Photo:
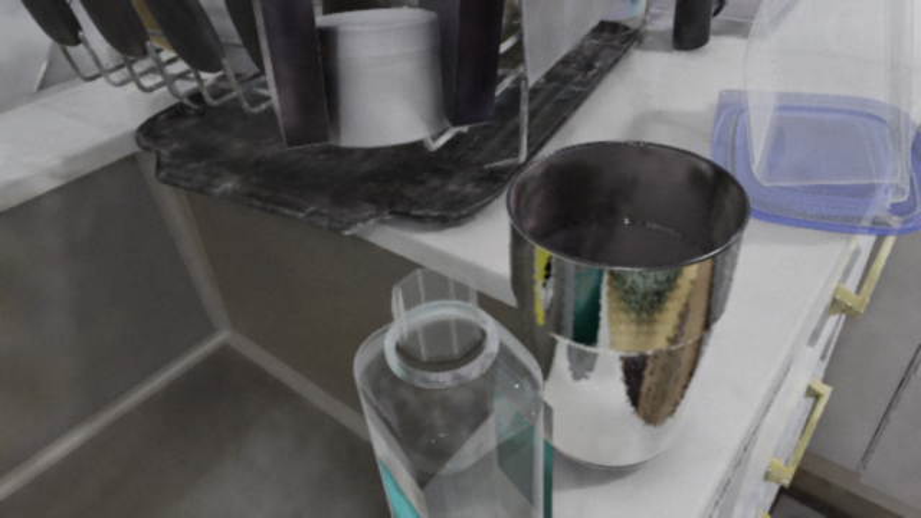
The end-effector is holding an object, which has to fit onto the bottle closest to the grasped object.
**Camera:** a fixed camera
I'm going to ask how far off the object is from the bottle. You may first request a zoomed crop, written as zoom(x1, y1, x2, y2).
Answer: zoom(180, 0, 640, 460)
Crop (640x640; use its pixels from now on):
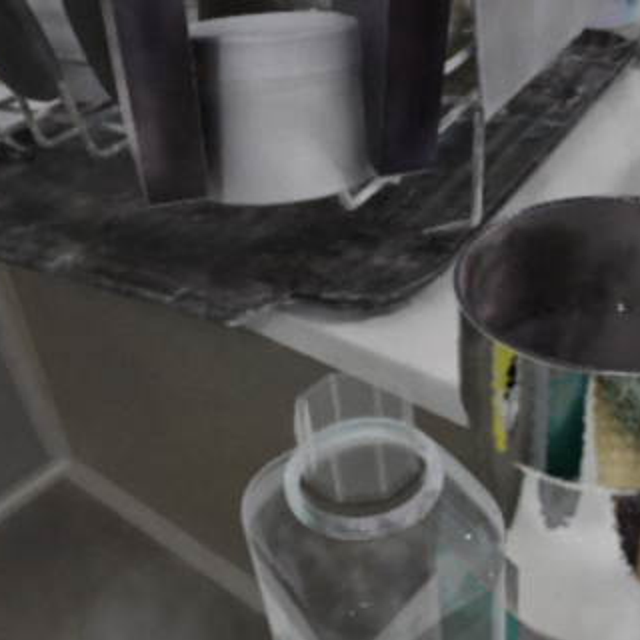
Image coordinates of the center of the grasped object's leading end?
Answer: [282, 178]
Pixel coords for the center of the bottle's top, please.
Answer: [353, 406]
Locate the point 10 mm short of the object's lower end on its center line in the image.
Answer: [273, 98]
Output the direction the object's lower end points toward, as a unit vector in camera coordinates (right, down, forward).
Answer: [0.06, 0.89, 0.46]
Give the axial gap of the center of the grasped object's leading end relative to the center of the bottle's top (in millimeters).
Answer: 32.7
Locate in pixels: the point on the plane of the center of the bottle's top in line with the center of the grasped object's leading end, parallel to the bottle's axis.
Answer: [316, 376]
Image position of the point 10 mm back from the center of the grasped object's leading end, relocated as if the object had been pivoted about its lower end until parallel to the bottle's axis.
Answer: [270, 103]
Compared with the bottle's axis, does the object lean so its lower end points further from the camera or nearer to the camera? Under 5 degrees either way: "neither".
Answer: nearer
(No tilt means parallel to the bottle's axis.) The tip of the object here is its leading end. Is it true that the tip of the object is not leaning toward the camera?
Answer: No
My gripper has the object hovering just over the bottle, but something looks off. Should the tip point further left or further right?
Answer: Further right.
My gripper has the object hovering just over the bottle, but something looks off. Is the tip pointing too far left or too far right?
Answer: Too far left.
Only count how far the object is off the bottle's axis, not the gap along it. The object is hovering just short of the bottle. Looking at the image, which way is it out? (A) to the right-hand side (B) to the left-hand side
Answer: B
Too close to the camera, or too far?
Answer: Too far.
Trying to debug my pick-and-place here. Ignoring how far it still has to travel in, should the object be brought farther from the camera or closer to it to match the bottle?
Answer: Closer
